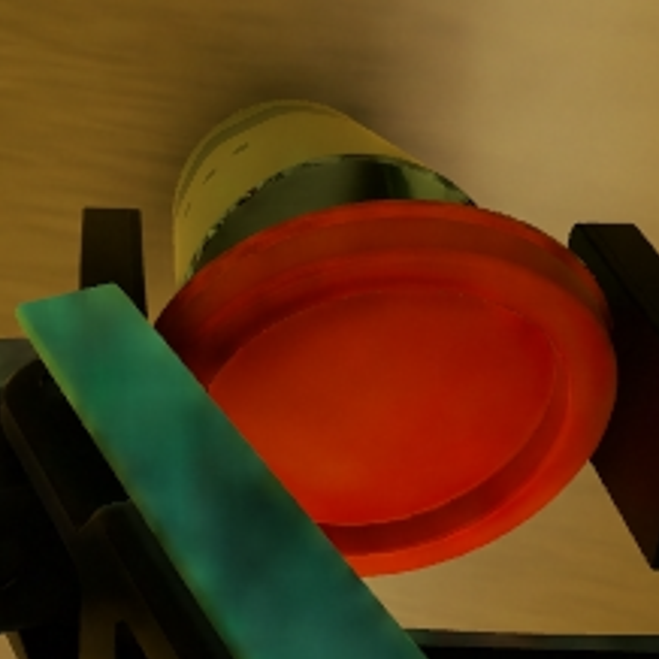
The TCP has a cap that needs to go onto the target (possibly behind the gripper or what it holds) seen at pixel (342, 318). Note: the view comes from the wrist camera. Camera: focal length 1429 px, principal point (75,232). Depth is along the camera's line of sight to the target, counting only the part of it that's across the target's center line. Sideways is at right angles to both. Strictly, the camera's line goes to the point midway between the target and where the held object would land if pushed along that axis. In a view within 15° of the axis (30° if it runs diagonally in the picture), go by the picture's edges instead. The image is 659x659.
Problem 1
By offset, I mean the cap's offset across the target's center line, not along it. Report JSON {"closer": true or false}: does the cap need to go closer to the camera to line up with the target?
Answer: {"closer": false}
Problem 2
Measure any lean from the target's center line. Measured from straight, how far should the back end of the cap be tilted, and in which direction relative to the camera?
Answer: 21°, toward the camera
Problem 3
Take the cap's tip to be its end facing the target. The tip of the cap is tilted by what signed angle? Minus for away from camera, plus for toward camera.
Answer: +21°
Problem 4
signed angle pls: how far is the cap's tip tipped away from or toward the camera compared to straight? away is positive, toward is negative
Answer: -21°
